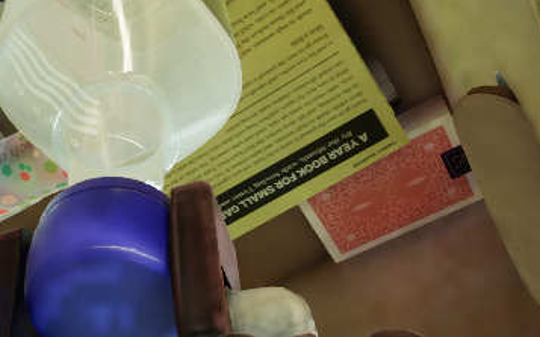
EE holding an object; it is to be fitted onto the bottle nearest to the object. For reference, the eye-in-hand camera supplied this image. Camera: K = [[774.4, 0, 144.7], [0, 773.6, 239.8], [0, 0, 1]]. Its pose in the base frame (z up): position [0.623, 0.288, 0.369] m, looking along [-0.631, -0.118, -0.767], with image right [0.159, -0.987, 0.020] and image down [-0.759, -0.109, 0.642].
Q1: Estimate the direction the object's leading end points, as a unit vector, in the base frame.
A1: [-0.02, -0.02, -1.00]
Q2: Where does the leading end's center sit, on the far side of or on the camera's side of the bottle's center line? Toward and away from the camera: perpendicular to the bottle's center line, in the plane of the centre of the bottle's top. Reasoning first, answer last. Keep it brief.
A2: Leading end at [113, 235], bottle at [116, 183]
Gap along the axis ≈ 36.2 mm
Pushed straight on, it lands at [115, 134]
Its miss has a component of 48.9 px towards the camera
Scale that way ≈ 3.58 px/mm
Offset = 48.9 / 3.58 = 13.7 mm
So: Camera's side
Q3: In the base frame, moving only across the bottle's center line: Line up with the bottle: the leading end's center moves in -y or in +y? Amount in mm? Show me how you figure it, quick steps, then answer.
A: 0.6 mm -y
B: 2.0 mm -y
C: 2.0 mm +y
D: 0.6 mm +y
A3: Move right ≈ 0.4 mm, along [0.12, -0.99, 0.00]
Move away from the camera ≈ 13.7 mm, along [-0.99, -0.12, 0.00]
y: 0.4 × -0.99 + 13.7 × -0.12 = -2.0 mm
So: B
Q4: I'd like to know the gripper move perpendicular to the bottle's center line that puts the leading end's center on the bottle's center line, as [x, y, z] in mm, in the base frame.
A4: [-13.5, -2.0, 0.0]
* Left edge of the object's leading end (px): [38, 233]
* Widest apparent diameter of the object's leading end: 150 px
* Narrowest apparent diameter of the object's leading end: 117 px
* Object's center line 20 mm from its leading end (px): [109, 308]
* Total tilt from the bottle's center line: 2°
